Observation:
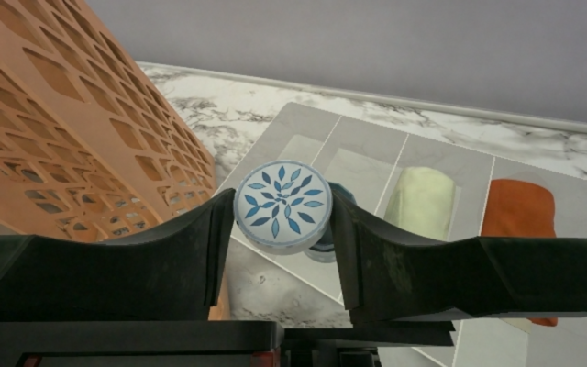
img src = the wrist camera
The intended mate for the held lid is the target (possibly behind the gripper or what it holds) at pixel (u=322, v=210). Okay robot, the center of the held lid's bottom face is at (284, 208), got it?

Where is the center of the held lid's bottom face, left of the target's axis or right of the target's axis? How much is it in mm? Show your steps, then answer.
Bottom at (284, 208), target at (322, 210)
Gap along the axis ≈ 27.7 mm
Pushed straight on, it lands at (290, 222)
Its miss has a component of 34.0 px left
Scale that way ≈ 1.23 px/mm
Offset = 34.0 / 1.23 = 27.6 mm
So: Left, 27.6 mm
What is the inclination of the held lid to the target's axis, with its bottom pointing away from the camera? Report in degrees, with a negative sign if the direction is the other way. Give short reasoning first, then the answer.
Bottom at (284, 208)
10 mm back along its center line: (283, 202)
If it were straight, that would be at (281, 203)
The difference has a component of 0.4 px away from the camera
At about 1.35 px/mm, that's 0.4 / 1.35 = 0.3 mm
Its back end leans asin(0.3 / 10) = 2° that way, so its bottom points toward the camera
So: -2
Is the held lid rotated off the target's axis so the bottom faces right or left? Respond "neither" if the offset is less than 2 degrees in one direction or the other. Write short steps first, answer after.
Bottom at (284, 208)
10 mm back along its center line: (283, 202)
If it were straight, that would be at (281, 203)
The difference has a component of 1.6 px right
At about 1.51 px/mm, that's 1.6 / 1.51 = 1.1 mm
Its back end leans asin(1.1 / 10) = 6° that way, so its bottom points left
So: Left
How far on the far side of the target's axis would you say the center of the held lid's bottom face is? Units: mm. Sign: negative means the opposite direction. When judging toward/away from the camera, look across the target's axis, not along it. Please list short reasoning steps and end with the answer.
Bottom at (284, 208), target at (322, 210)
Gap along the axis ≈ 27.7 mm
Pushed straight on, it lands at (290, 222)
Its miss has a component of 3.0 px toward the camera
Scale that way ≈ 1.16 px/mm
Offset = 3.0 / 1.16 = 2.6 mm
So: -2.6
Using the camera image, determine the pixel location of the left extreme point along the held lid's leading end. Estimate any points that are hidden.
(239, 218)
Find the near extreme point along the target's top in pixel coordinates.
(333, 244)
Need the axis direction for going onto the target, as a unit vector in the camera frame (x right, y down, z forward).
[0.15, 0.49, 0.86]
